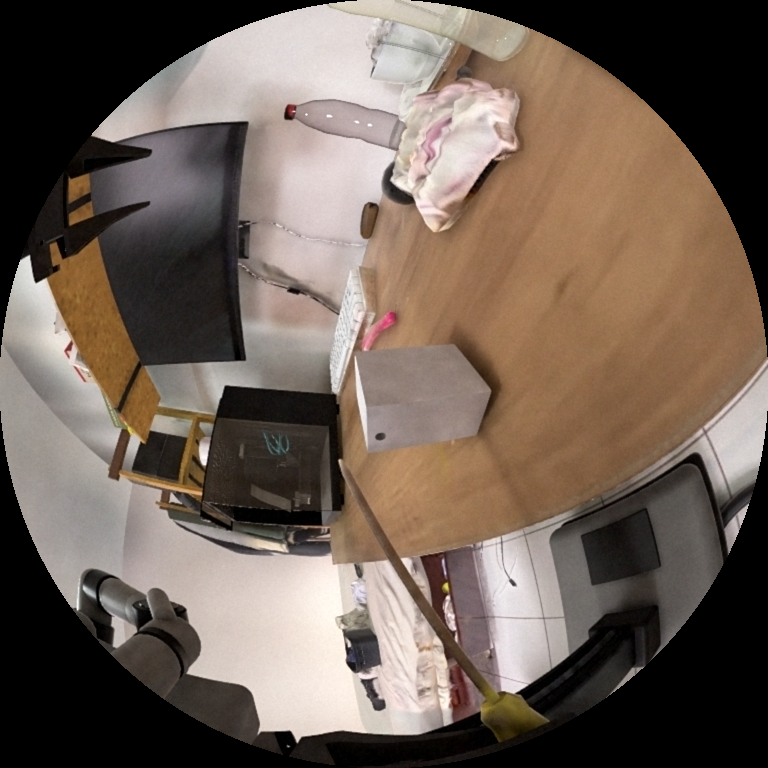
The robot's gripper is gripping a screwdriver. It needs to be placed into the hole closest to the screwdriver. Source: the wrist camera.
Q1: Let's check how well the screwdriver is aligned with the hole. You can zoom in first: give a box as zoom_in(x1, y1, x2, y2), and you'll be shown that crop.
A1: zoom_in(260, 400, 400, 540)
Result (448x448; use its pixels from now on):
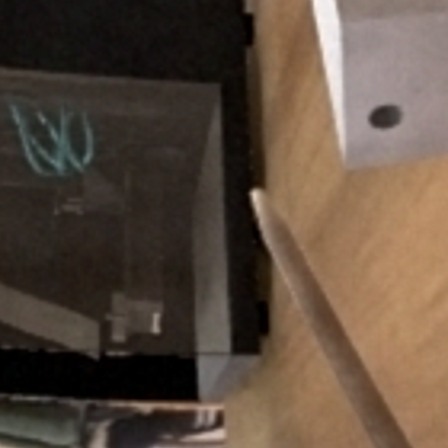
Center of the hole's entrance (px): (386, 117)
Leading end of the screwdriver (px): (257, 192)
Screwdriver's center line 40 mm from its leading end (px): (377, 417)
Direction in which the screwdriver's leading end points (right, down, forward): [-0.47, -0.55, 0.69]
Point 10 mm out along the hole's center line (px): (399, 170)
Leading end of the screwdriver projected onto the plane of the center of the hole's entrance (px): (255, 181)

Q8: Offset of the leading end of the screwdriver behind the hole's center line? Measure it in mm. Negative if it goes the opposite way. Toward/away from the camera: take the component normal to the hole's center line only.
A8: 10

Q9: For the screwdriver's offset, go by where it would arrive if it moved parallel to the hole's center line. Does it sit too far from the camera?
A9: Yes.

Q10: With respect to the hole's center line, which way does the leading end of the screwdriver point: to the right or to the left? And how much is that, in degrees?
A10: Left, 17 deg

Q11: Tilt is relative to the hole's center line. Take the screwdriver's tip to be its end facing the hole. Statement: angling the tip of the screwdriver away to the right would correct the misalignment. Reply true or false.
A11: true

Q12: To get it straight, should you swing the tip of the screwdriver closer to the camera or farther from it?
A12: farther

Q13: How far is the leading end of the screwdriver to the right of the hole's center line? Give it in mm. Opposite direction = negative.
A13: -21

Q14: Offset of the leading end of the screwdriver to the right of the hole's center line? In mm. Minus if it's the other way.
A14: -21
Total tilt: 17 deg
